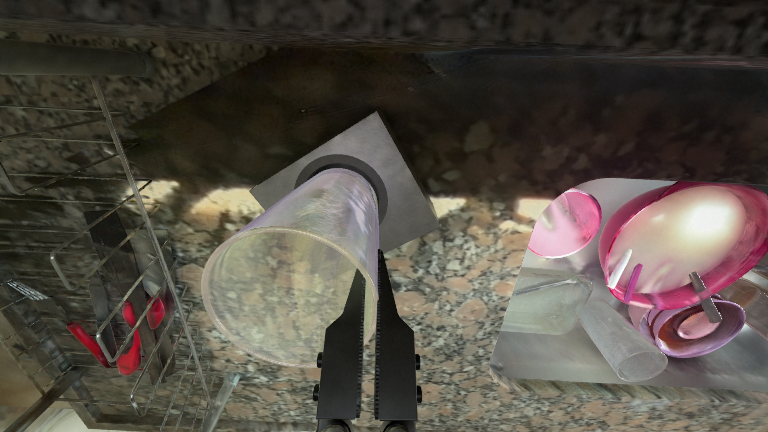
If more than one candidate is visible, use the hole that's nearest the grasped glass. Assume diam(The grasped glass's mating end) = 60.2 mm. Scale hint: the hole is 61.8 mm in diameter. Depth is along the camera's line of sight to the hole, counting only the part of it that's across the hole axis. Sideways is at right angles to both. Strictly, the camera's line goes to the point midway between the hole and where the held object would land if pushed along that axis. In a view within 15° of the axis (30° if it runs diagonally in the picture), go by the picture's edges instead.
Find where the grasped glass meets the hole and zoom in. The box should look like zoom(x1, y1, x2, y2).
zoom(190, 140, 430, 380)
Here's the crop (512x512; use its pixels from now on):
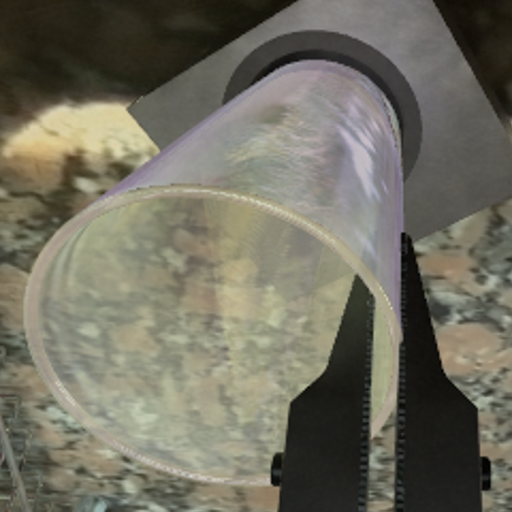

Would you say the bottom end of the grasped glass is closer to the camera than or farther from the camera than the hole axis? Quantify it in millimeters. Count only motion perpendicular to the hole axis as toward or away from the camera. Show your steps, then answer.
Leading end at (322, 135), hole at (321, 130)
Gap along the axis ≈ 13.9 mm
Pushed straight in, it lands at (328, 120)
Its miss has a component of 11.4 px closer to the camera
Scale that way ≈ 2.44 px/mm
Offset = 11.4 / 2.44 = 4.7 mm
So: closer, 4.7 mm

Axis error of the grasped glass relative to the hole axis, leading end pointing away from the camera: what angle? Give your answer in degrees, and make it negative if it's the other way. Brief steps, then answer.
Leading end at (322, 135)
50 mm back along its center line: (290, 201)
If it were straight, that would be at (292, 205)
The difference has a component of 3.2 px closer to the camera
At about 3.11 px/mm, that's 3.2 / 3.11 = 1.0 mm
Its tail end leans asin(1.0 / 50) = 1° that way, so its leading end points farther from the camera
So: 1
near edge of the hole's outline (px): (352, 57)
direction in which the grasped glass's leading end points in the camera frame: [0.03, -0.40, 0.91]
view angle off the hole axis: 25°
